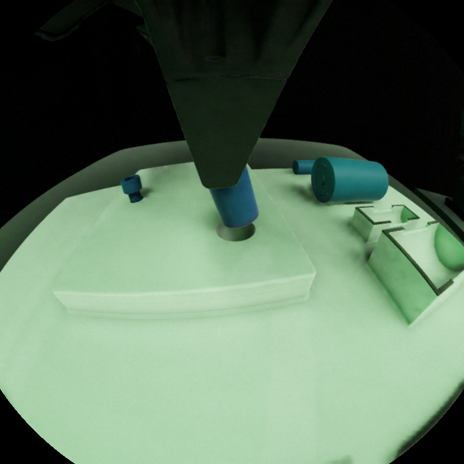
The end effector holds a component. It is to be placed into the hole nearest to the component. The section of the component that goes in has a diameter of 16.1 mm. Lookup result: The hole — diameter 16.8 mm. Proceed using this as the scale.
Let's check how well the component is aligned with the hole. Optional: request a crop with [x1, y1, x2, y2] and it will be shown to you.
[190, 160, 290, 260]
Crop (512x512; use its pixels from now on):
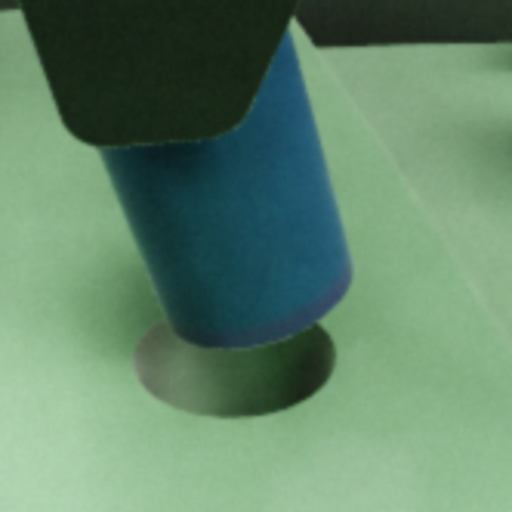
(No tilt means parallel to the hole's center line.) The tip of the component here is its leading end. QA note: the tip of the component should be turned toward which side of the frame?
Left
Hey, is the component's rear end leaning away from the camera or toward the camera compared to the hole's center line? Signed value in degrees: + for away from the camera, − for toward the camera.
-2
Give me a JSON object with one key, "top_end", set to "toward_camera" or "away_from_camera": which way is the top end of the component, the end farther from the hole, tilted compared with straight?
{"top_end": "toward_camera"}
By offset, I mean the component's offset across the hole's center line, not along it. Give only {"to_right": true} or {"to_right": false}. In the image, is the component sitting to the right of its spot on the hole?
{"to_right": true}
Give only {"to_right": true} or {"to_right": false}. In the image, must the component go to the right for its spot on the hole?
{"to_right": false}
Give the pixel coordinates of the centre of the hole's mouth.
(234, 352)
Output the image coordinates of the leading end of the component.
(259, 290)
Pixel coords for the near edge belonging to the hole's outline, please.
(234, 416)
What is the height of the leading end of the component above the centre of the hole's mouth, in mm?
5 mm
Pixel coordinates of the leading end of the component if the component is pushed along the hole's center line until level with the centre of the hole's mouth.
(259, 342)
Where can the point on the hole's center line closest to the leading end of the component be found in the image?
(232, 300)
